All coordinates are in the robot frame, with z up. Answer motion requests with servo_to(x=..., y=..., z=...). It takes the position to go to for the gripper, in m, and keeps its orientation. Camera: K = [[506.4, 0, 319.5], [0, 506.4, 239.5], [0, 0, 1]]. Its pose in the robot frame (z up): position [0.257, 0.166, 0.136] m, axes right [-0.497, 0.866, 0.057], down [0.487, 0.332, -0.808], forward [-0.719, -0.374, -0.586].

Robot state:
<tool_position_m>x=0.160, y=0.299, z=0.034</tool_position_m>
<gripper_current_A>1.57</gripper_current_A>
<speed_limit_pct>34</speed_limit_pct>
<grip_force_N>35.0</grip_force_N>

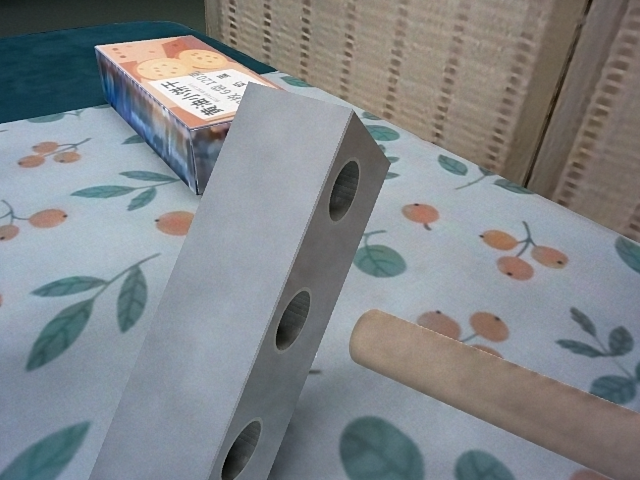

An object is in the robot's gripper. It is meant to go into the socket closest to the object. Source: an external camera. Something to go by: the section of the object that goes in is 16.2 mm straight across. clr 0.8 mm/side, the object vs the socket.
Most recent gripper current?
1.57 A
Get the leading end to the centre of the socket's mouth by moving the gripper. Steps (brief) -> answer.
Now at x=0.160, y=0.299, z=0.034
Move by x=0.009, y=-0.015, z=0.003
x: 0.160 + 0.009 = 0.169
y: 0.299 - 0.015 = 0.284
z: 0.034 + 0.003 = 0.037
=> servo_to(x=0.169, y=0.284, z=0.037)
